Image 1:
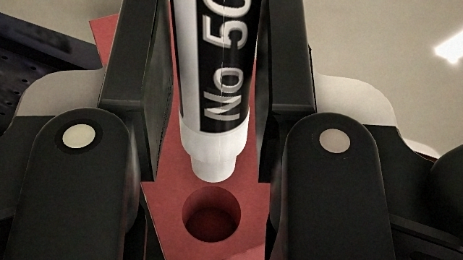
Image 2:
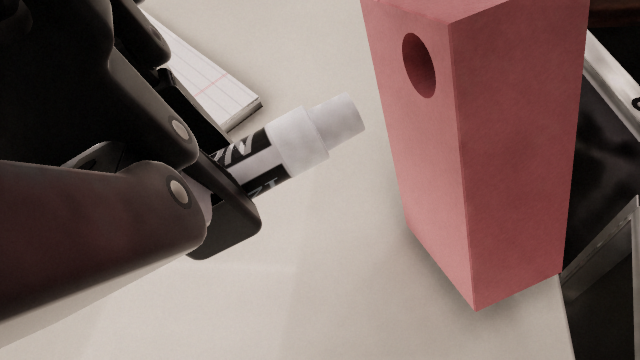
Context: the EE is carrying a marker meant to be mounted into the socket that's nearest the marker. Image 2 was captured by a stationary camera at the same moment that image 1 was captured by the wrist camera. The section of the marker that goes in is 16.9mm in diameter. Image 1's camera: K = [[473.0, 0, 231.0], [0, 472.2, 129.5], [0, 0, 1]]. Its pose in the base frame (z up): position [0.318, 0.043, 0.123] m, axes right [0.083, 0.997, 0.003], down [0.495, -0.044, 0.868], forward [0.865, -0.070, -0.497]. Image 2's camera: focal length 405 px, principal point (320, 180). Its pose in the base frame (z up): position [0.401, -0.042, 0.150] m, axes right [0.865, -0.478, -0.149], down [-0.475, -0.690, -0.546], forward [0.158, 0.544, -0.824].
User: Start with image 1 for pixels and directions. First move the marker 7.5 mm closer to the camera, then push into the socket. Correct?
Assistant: No. Swing the marker's tail end 9° closer to the camera, pivoting on its leading end. Then make that move, and push it straight in.
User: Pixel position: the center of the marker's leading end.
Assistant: (213, 164)
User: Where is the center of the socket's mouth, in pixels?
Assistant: (211, 213)
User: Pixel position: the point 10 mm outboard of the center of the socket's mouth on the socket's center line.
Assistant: (211, 201)
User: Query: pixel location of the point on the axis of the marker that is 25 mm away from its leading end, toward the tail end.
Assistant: (214, 104)
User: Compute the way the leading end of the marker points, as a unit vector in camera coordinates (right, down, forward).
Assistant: [-0.04, 0.63, 0.78]
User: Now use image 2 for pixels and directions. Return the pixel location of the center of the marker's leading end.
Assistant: (355, 111)
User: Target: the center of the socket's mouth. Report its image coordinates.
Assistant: (418, 66)
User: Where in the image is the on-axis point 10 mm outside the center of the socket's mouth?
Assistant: (384, 79)
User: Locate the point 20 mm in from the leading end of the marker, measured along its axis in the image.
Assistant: (292, 144)
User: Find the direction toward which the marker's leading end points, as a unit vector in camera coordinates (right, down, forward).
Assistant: [0.88, -0.47, -0.04]
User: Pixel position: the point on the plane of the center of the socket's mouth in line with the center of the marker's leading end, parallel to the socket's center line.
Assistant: (416, 86)
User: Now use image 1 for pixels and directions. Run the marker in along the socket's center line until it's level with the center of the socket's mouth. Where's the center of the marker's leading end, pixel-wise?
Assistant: (212, 190)
